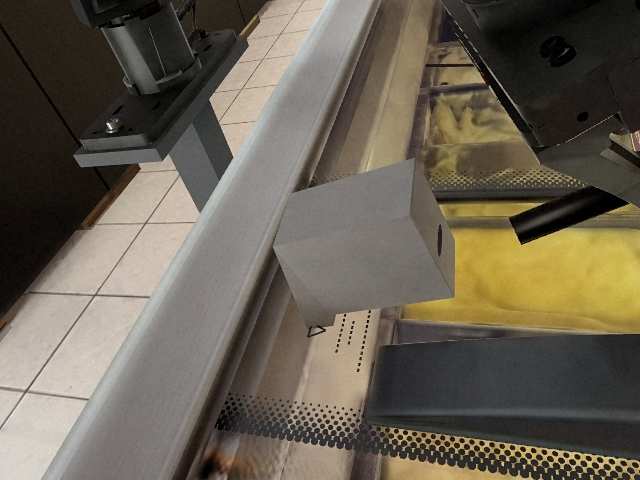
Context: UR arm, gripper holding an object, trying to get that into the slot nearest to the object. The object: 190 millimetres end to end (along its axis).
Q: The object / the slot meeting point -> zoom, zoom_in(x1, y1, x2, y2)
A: zoom_in(390, 100, 640, 350)
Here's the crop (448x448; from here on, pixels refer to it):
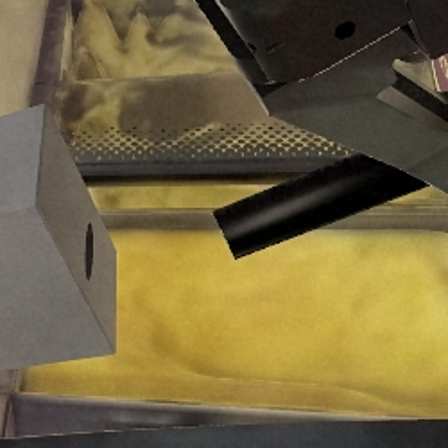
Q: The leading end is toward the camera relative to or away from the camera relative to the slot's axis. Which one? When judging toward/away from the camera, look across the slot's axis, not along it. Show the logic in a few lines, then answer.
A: Leading end at [222, 234], slot at [89, 250]
Gap along the axis ≈ 29.1 mm
Pushed straight in, it lands at [94, 259]
Its miss has a component of 2.8 px away from the camera
Scale that way ≈ 1.08 px/mm
Offset = 2.8 / 1.08 = 2.6 mm
=> Away
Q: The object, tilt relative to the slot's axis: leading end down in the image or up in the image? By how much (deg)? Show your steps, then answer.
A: Leading end at [222, 234]
30 mm back along its center line: [365, 179]
If it were straight, that would be at [376, 204]
The difference has a component of 27.5 px up in the image
At about 4.83 px/mm, that's 27.5 / 4.83 = 5.7 mm
Its back end leans asin(5.7 / 30) = 11° that way, so its leading end points down in the image
=> Down, 11°
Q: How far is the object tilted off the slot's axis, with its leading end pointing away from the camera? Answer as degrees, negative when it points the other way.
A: -8
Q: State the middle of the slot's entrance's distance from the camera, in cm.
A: 21.0 cm
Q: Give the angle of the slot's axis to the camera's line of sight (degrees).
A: 76°
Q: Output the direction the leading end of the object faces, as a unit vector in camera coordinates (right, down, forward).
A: [-0.87, 0.38, 0.32]
